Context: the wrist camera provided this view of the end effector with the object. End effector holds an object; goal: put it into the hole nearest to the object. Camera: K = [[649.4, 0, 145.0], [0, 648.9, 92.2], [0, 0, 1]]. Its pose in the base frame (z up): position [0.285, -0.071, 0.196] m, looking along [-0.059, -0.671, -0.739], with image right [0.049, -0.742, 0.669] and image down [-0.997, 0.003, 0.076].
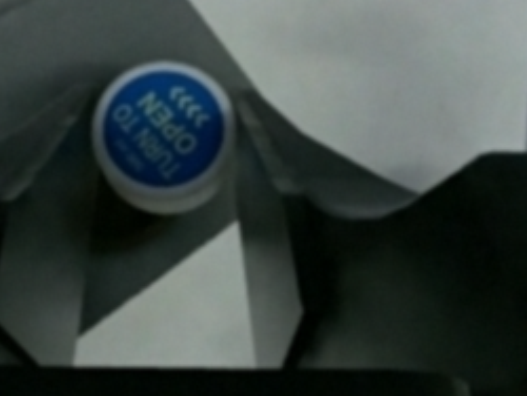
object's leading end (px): [166, 146]
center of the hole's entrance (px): [109, 170]
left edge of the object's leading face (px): [100, 148]
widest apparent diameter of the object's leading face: 134 px
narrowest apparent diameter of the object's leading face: 129 px
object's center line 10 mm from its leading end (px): [164, 135]
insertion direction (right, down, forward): [-0.12, 0.32, 0.94]
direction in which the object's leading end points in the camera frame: [0.07, 0.33, 0.94]
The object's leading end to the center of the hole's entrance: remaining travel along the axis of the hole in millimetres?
Hard to tell from nearly end-on: about 14 to 31 mm. A look from the side would settle it.
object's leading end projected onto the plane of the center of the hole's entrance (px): [155, 164]
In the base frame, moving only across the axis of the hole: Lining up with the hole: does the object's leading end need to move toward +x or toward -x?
-x
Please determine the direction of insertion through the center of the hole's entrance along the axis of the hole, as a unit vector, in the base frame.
[-0.38, -0.54, -0.75]
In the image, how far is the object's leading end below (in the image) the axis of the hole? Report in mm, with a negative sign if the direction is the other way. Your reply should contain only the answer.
-1.9
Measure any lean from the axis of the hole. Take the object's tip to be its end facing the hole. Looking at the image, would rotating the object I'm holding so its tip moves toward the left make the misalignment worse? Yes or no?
No
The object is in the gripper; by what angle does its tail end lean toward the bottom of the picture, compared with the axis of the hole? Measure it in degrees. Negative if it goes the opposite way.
-1
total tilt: 11 deg
